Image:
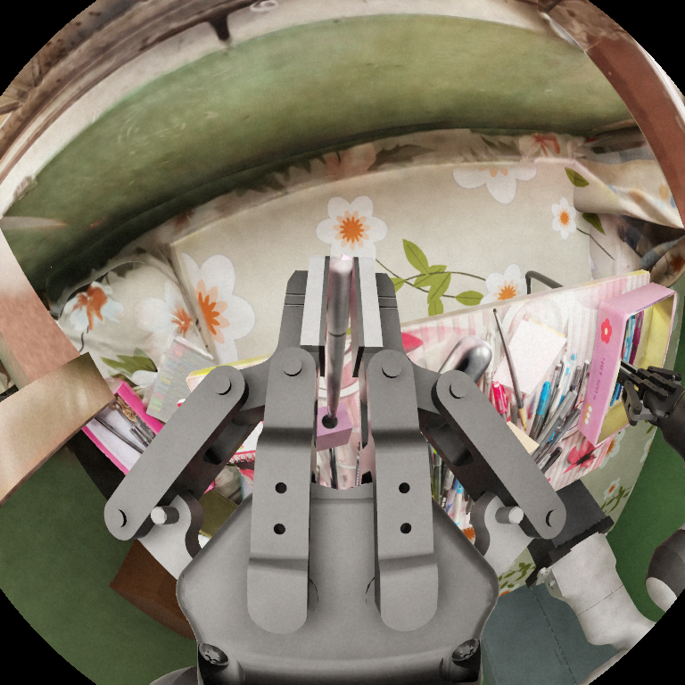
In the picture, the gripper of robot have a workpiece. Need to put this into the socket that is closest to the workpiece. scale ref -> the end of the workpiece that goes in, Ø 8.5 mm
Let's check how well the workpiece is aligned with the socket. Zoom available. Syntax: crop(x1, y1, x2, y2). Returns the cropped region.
crop(270, 380, 370, 480)
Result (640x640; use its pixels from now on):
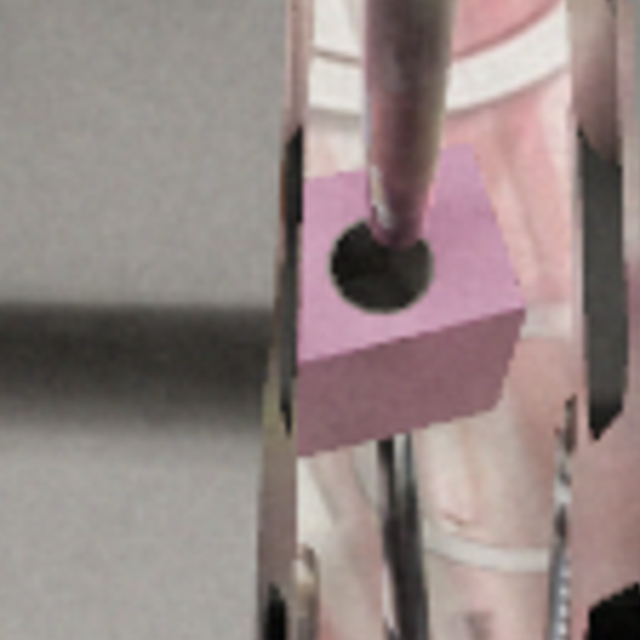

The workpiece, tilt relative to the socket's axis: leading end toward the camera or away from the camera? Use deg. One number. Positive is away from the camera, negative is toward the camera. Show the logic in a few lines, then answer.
If it were straight, the workpiece would be seen about 24° from end-on
It's seen about 19° from end-on
Its back end leans 24 - 19 = 5° toward the camera, so its leading end points away from the camera
Final answer: 5

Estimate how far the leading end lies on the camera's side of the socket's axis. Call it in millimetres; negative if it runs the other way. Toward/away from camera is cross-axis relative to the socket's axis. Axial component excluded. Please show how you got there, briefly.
Leading end at (397, 225), socket at (381, 265)
Gap along the axis ≈ 11.3 mm
Pushed straight in, it lands at (393, 259)
Its miss has a component of 6.7 px away from the camera
Scale that way ≈ 6.91 px/mm
Offset = 6.7 / 6.91 = 1.0 mm
Final answer: -1.0

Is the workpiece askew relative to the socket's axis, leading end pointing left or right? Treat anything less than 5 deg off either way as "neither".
neither

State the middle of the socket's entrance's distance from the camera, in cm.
24.8 cm

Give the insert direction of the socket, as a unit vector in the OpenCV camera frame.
[-0.08, 0.61, 0.79]

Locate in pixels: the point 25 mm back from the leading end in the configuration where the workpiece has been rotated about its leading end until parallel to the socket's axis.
(408, 139)

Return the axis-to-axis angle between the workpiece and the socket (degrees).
5 deg
